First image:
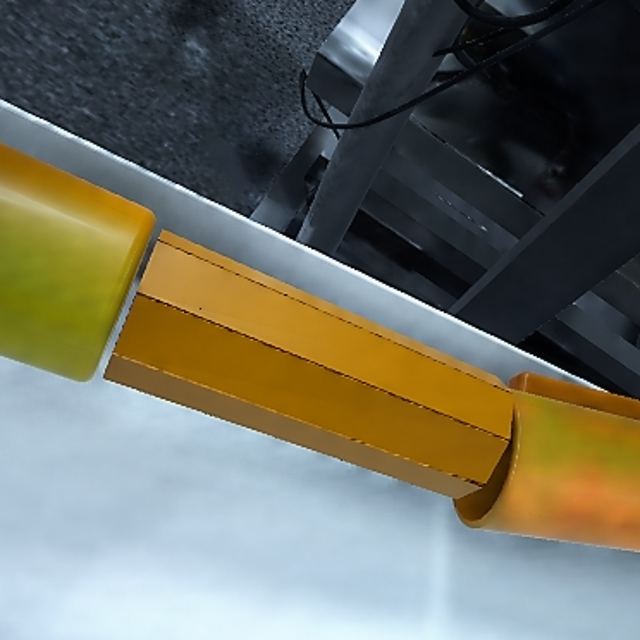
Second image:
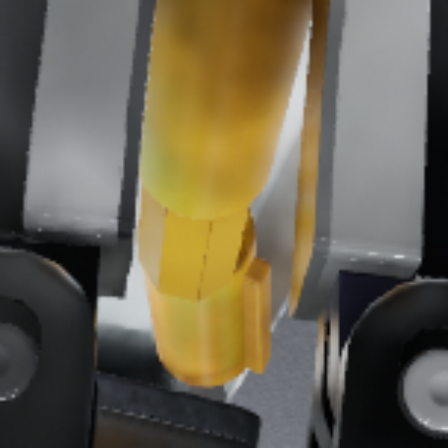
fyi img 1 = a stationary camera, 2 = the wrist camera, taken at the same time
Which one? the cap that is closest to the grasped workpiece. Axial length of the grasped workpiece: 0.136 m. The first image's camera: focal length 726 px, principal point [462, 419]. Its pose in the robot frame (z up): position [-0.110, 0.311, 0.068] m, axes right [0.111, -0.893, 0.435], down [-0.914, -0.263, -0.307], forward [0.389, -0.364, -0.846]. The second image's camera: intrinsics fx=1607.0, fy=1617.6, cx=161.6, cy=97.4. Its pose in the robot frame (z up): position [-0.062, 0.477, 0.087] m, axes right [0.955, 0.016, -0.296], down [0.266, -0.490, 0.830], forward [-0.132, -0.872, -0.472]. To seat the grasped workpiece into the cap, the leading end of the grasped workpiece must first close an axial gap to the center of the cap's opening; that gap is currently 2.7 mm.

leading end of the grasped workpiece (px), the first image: [476, 437]
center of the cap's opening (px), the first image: [480, 456]
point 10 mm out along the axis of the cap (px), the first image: [397, 439]
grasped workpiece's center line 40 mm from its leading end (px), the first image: [76, 280]
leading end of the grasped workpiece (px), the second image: [189, 251]
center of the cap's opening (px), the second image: [195, 231]
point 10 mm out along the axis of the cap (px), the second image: [193, 198]
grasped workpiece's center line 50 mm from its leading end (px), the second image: [210, 106]
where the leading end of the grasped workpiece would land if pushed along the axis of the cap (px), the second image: [189, 260]
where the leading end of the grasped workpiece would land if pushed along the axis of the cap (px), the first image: [498, 442]

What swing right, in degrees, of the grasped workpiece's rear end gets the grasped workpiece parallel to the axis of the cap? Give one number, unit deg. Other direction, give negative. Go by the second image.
-4

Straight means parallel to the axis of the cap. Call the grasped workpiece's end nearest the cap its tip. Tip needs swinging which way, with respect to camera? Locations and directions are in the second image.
Toward the camera.

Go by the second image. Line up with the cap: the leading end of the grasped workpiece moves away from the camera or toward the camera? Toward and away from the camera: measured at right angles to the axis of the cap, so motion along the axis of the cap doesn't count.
away

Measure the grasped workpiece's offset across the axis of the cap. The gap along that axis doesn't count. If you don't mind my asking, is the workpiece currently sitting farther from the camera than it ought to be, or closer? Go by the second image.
closer
